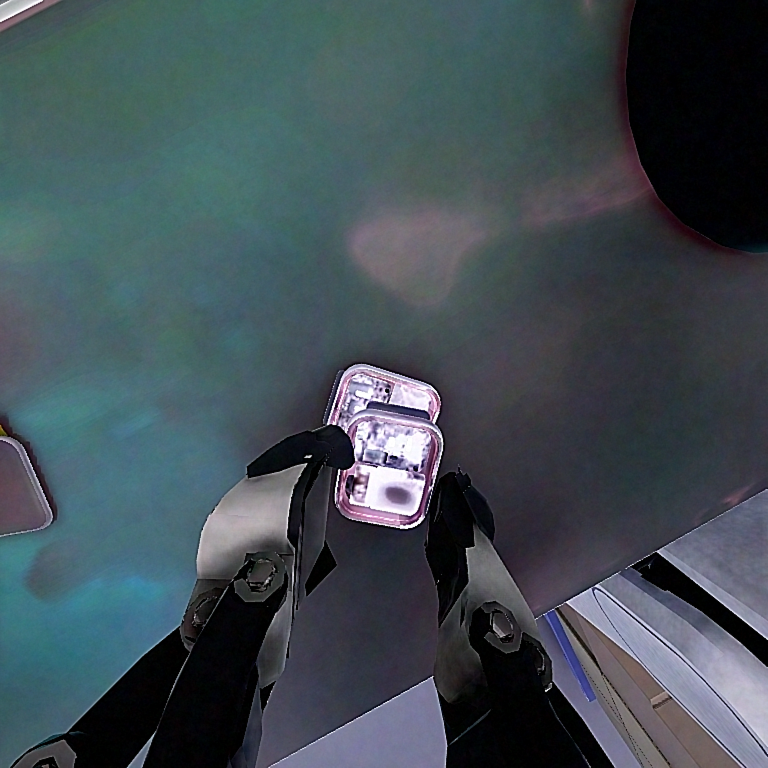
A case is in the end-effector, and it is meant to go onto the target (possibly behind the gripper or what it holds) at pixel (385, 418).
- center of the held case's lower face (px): (387,459)
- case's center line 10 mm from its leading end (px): (387,471)
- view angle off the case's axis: 27 degrees
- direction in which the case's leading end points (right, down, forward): [0.02, -0.21, 0.98]
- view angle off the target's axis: 20 degrees
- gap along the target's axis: 4.0 mm
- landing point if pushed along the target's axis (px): (386,455)
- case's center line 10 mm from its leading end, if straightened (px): (391,471)

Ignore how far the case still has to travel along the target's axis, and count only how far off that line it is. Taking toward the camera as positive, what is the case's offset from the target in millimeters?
-16.2 mm

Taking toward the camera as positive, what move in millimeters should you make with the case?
16.2 mm

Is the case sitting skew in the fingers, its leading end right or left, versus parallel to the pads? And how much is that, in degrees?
1 degree right

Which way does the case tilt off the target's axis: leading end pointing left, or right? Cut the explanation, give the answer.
right

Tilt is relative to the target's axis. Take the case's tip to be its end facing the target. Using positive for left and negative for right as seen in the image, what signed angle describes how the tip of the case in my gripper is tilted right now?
-8°

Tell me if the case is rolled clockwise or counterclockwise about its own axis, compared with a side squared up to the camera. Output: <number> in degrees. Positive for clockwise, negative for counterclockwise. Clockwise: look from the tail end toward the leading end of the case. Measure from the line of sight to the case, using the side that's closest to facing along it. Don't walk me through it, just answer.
10
